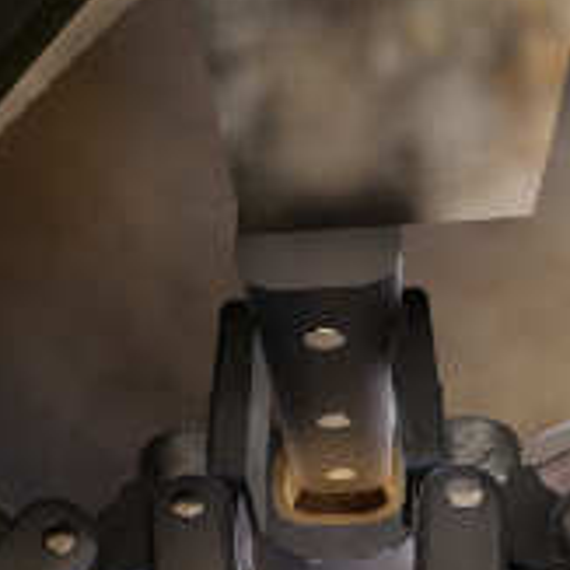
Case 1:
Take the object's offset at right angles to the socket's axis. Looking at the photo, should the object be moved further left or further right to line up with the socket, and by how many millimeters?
Further left, 1.6 mm
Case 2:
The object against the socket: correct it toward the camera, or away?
toward the camera
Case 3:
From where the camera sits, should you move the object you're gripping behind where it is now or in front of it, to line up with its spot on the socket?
In front
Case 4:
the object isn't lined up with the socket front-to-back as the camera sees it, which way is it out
back, away from the camera
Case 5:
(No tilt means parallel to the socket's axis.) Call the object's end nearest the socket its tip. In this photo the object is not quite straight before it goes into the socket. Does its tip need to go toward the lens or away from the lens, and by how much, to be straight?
Toward the lens, 14°
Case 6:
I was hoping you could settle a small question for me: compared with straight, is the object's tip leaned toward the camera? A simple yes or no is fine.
No
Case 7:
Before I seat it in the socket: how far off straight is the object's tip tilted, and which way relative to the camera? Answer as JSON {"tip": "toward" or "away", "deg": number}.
{"tip": "away", "deg": 14}
